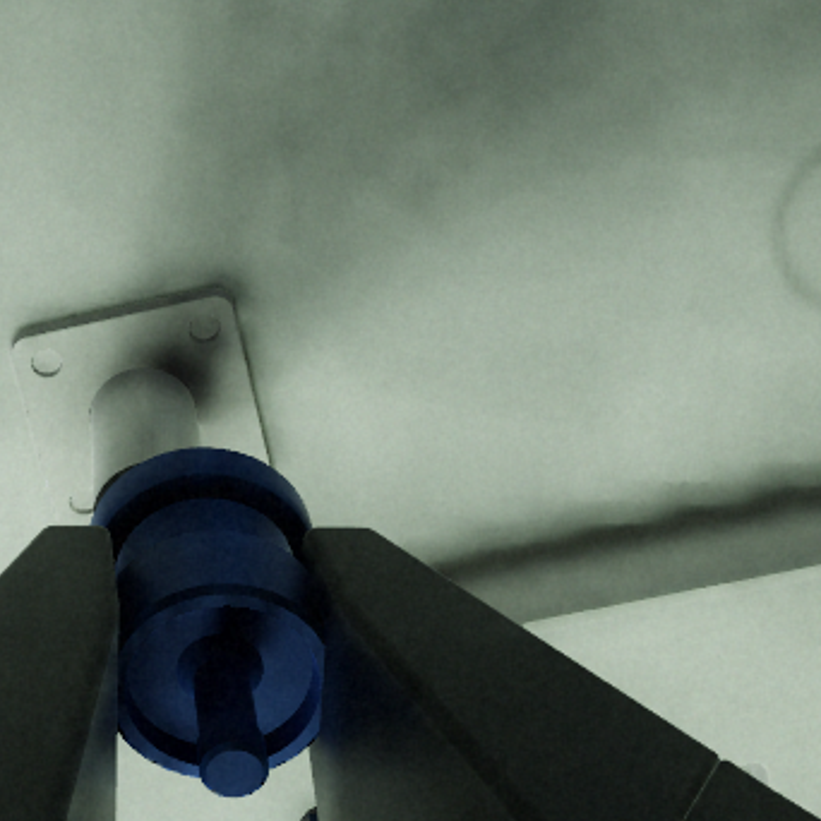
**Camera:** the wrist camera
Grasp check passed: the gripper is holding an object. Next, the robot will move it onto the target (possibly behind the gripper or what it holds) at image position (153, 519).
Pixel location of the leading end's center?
(199, 541)

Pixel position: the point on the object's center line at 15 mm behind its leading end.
(219, 685)

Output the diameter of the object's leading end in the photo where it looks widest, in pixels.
226

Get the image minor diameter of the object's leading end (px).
191

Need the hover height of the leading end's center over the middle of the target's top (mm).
6.5

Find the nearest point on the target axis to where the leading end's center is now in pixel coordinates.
(158, 569)

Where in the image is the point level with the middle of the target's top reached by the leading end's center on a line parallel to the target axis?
(192, 492)

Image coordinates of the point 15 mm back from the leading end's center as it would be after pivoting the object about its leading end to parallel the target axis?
(219, 679)

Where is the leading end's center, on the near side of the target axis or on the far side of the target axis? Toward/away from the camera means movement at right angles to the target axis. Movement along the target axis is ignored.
near side

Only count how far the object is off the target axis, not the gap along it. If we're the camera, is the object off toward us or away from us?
toward us

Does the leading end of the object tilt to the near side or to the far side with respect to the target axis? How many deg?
2 degrees to the near side

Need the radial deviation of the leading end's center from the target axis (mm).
3.4
